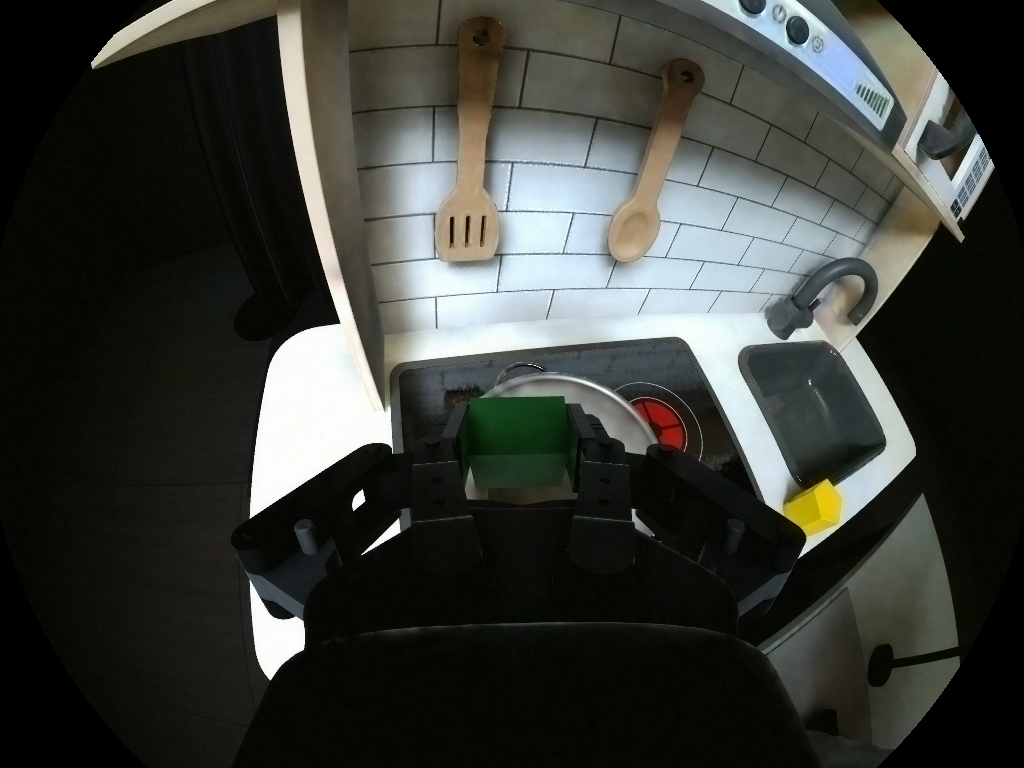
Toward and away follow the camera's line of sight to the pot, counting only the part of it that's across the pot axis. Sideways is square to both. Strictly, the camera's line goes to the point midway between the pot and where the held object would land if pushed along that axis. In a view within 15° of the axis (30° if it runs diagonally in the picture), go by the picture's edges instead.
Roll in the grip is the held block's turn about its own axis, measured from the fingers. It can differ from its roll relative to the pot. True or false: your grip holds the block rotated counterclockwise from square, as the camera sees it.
True
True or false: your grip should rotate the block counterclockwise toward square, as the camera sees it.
False
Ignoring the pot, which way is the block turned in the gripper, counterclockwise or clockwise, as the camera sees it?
It's turned counterclockwise in the gripper.
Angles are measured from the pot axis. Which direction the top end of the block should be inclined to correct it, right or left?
It should be inclined to the right.
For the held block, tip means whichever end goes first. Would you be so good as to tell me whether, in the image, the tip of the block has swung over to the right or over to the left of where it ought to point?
It has swung 6° over to the right.
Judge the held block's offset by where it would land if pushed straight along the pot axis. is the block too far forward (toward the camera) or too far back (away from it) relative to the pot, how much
too far forward, 18.1 mm
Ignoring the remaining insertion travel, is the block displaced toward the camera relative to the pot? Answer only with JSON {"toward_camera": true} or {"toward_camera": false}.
{"toward_camera": true}
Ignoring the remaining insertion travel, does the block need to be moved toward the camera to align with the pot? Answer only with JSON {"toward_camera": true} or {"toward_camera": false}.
{"toward_camera": false}
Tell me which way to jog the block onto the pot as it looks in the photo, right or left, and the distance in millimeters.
Right, 22.5 millimeters
